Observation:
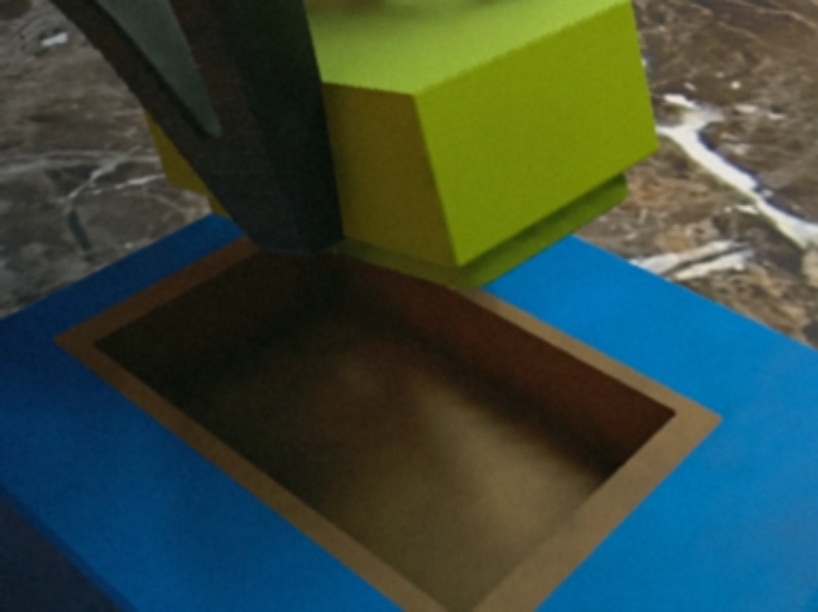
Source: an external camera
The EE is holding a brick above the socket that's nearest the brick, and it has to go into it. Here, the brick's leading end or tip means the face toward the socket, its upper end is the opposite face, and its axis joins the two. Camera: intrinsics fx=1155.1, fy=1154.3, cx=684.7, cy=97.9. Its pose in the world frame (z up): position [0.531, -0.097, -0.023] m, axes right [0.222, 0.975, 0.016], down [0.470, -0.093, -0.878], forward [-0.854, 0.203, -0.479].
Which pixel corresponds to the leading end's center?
(407, 203)

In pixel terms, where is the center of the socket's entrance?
(375, 377)

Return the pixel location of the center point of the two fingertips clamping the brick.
(419, 176)

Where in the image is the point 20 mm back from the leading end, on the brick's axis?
(367, 56)

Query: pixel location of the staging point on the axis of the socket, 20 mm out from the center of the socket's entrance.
(356, 247)

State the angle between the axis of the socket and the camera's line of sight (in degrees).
49 degrees

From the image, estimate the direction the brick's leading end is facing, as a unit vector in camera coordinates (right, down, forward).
[0.17, 0.93, 0.32]

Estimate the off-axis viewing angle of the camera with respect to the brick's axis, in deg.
69 degrees

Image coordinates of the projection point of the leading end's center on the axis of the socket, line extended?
(358, 262)

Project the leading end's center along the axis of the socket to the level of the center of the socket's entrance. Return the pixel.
(420, 312)

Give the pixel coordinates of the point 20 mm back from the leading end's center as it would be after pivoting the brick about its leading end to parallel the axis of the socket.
(391, 64)

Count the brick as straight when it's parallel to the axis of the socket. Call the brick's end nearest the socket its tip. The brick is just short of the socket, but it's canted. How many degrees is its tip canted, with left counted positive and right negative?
-8°

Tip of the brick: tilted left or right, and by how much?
Right by 8°

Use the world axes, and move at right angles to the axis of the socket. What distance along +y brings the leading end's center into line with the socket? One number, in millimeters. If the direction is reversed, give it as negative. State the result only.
-5.9

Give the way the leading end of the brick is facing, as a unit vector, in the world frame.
[0.20, 0.15, -0.97]

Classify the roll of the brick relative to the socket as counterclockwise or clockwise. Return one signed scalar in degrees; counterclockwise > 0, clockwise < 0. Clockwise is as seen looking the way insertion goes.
-3

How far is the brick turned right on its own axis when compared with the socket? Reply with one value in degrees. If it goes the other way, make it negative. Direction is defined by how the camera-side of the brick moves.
-3

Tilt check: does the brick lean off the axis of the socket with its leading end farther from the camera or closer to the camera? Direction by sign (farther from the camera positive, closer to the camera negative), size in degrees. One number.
-13

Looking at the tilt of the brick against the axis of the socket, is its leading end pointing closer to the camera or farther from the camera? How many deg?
closer, 13 degrees

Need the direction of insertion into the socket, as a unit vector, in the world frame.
[0.00, 0.00, -1.00]

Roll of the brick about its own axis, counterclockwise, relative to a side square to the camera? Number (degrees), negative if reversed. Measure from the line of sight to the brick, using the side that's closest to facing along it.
31

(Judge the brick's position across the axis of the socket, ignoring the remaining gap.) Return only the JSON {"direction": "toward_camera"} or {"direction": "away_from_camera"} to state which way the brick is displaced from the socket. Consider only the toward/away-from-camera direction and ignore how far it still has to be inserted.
{"direction": "away_from_camera"}

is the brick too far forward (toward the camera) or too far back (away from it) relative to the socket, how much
too far back, 11.2 mm

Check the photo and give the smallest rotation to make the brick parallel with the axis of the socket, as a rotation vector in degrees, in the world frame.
[-8, 12, 0]

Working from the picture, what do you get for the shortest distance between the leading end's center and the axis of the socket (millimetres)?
13.1 mm
